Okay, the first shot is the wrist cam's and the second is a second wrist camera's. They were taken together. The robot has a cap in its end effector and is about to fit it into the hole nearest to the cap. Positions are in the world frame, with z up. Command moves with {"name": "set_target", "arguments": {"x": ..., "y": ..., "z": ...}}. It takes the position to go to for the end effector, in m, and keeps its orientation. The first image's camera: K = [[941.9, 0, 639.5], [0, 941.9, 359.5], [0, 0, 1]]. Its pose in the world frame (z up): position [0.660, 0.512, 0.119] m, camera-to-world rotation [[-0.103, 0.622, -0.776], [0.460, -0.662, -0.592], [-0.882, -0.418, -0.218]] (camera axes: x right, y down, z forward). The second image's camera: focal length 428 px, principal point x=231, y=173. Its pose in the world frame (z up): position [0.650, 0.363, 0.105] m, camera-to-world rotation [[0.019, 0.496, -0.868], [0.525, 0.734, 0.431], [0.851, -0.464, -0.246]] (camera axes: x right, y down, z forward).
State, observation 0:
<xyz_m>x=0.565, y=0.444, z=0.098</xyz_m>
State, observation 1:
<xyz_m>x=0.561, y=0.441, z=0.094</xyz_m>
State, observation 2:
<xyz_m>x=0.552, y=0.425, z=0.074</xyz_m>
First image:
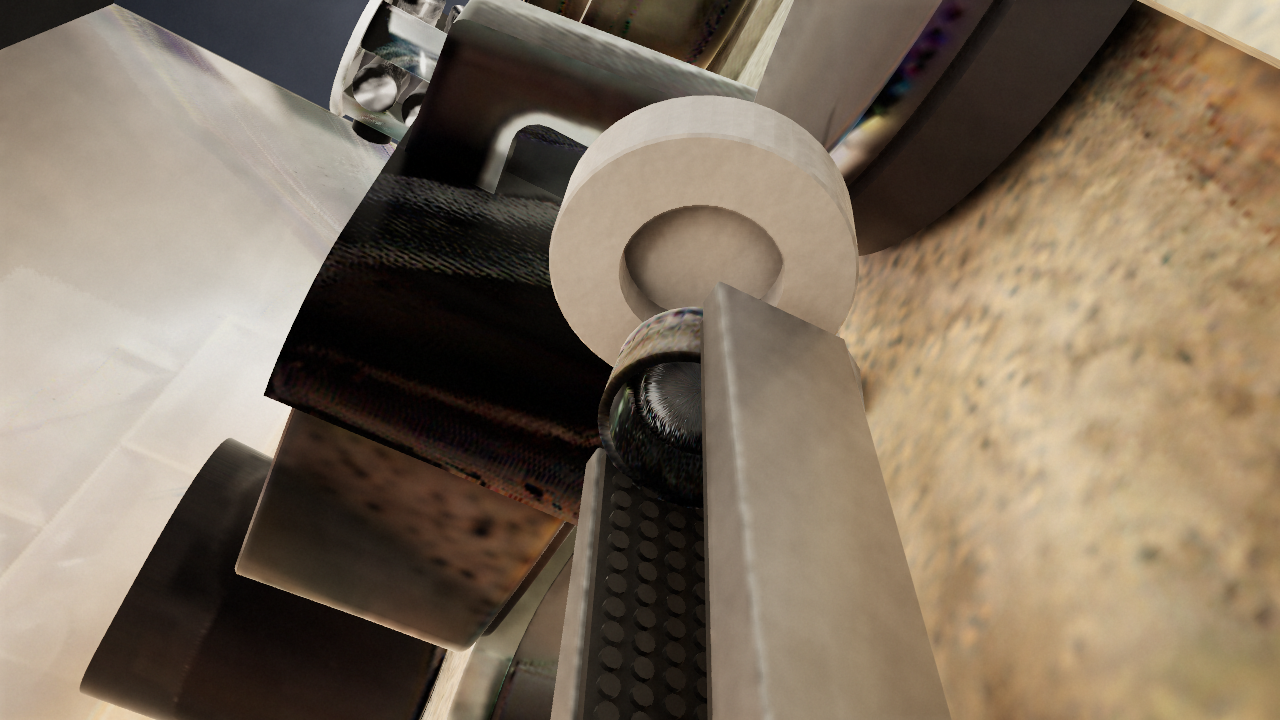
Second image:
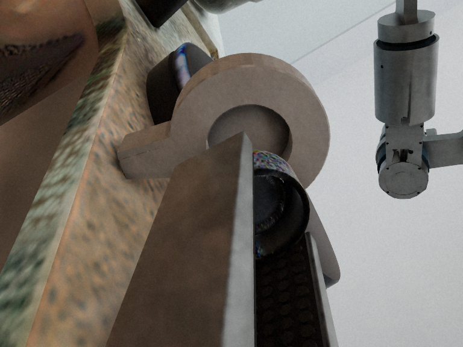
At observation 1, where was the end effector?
x=0.561, y=0.441, z=0.094
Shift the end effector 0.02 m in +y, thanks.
{"name": "set_target", "arguments": {"x": 0.552, "y": 0.445, "z": 0.074}}
